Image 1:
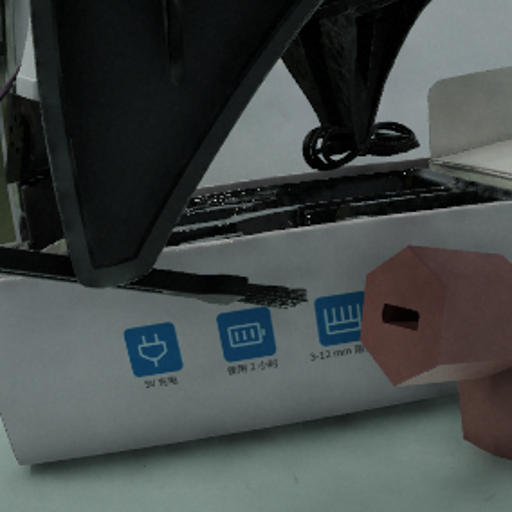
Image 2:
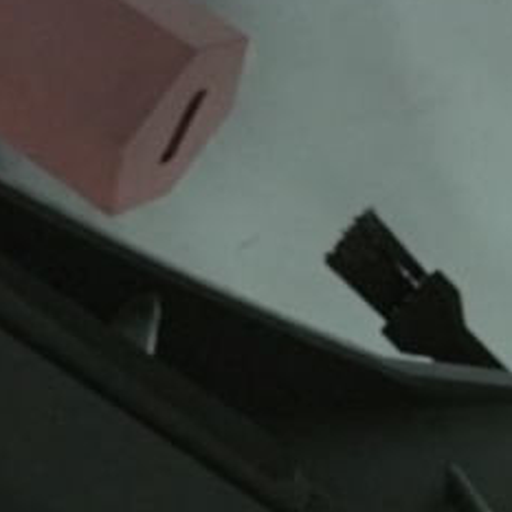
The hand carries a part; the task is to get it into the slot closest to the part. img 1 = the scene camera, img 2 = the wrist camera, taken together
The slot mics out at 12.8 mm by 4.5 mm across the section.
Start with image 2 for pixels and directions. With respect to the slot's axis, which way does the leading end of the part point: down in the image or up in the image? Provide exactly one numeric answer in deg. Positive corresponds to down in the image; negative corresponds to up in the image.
-11
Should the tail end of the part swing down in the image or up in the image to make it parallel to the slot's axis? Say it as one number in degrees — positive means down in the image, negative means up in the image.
-11
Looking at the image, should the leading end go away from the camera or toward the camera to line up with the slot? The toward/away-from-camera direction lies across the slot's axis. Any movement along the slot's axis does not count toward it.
away
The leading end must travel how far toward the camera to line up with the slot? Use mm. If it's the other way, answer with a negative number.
-4.4
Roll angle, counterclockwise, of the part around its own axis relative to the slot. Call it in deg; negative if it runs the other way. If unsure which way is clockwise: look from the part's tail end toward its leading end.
15
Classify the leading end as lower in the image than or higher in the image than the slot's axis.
higher
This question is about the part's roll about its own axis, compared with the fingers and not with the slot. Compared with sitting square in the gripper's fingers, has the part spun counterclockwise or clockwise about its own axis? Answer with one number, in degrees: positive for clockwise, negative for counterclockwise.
-15
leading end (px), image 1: [300, 299]
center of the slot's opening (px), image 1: [399, 316]
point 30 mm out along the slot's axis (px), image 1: [282, 317]
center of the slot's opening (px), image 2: [182, 127]
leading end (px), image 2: [341, 231]
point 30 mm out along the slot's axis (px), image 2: [356, 247]
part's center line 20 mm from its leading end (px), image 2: [446, 340]
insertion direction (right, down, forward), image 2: [-0.81, -0.54, 0.20]
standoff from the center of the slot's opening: 27.9 mm
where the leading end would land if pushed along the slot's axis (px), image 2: [177, 117]
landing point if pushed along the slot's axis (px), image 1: [408, 301]
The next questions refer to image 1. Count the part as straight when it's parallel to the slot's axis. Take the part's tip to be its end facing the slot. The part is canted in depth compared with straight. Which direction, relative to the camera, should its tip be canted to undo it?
Away from the camera
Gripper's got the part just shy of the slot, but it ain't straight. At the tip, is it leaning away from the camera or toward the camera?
Toward
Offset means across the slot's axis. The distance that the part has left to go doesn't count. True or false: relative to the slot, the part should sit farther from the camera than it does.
True
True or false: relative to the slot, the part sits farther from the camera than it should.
False
